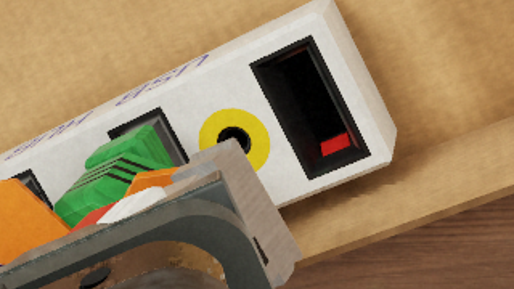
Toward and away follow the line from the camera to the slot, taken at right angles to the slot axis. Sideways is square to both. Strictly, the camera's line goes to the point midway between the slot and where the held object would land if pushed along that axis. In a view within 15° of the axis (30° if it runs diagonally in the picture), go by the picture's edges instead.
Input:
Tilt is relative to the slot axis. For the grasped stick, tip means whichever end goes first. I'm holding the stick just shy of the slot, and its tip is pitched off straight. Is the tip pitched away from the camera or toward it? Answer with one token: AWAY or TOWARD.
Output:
TOWARD

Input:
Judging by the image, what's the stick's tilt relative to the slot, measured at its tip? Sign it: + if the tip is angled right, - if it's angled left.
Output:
8°

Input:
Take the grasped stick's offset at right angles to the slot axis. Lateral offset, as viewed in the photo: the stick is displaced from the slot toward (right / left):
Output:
Left

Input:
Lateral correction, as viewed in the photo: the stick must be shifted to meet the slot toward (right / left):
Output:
Right

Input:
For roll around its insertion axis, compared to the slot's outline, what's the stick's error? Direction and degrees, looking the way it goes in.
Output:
Counterclockwise 2°

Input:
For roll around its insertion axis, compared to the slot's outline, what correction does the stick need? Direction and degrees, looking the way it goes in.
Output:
Clockwise 2°
